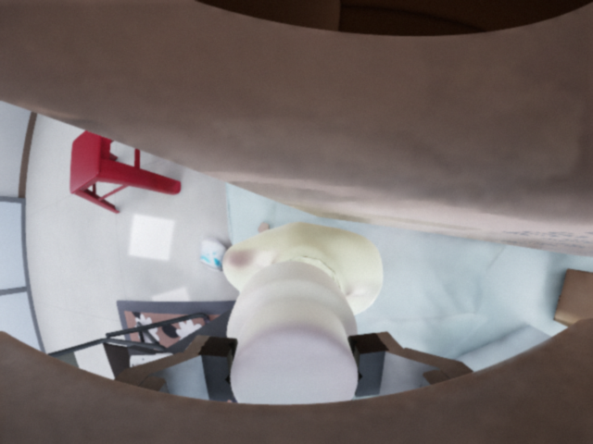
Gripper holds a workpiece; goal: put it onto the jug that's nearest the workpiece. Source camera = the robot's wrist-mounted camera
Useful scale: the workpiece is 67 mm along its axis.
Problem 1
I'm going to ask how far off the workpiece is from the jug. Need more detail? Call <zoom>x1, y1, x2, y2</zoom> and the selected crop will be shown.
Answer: <zoom>130, 190, 360, 420</zoom>
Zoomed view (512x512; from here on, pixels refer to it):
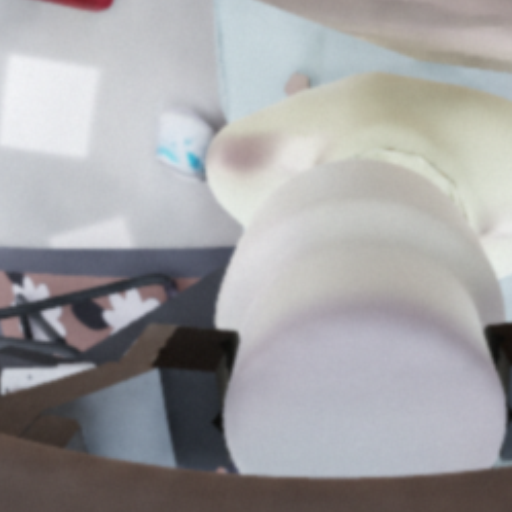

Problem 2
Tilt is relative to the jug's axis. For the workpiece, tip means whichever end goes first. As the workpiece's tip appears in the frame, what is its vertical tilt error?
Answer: Tip tilted up

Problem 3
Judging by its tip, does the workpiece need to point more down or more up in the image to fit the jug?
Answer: down

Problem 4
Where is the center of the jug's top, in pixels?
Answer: (384, 230)

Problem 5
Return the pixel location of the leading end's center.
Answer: (358, 273)

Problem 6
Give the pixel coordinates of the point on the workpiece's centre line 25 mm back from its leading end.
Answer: (360, 315)

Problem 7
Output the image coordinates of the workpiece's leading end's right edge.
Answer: (475, 269)

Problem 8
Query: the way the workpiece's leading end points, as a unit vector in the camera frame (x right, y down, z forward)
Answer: [-0.03, 0.00, 1.00]

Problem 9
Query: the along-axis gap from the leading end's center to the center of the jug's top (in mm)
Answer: 39.8

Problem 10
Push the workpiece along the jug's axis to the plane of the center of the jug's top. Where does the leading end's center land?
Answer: (386, 233)

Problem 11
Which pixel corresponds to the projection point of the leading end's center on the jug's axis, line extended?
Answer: (355, 269)
